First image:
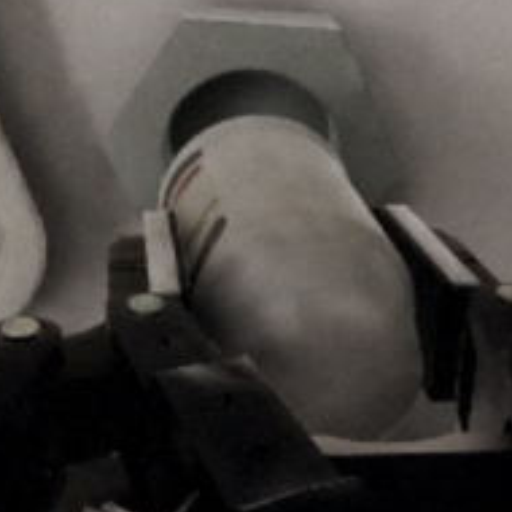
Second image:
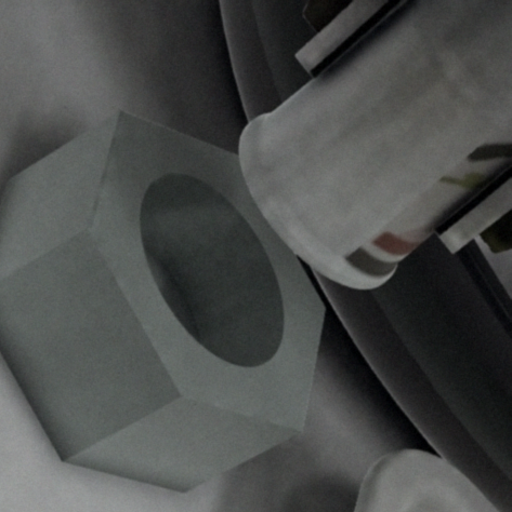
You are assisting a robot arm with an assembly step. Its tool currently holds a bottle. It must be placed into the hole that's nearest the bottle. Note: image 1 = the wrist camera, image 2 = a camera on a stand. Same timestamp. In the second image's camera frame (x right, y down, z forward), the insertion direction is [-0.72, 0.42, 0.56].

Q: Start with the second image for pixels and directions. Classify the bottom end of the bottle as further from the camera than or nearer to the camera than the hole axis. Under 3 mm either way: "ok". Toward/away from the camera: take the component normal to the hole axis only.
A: Further
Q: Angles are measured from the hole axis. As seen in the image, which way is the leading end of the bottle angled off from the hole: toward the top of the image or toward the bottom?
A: bottom
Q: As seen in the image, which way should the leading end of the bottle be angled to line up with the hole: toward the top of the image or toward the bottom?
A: top
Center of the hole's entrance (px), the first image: (248, 155)
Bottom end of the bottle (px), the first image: (253, 205)
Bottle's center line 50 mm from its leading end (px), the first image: (301, 317)
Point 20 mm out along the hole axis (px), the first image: (249, 179)
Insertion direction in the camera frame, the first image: [0.13, -0.25, 0.96]
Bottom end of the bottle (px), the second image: (313, 205)
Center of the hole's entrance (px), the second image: (213, 269)
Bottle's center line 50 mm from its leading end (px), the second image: (484, 63)
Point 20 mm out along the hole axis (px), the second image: (283, 229)
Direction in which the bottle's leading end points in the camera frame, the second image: [-0.65, 0.56, 0.51]
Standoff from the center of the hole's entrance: 26.6 mm
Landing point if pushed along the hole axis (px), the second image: (219, 259)
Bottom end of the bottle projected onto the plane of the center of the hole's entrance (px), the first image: (252, 171)
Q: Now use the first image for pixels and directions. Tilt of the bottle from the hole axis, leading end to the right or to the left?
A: Left
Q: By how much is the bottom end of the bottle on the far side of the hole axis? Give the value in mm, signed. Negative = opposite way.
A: 4.2
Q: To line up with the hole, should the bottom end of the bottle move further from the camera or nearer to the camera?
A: Nearer
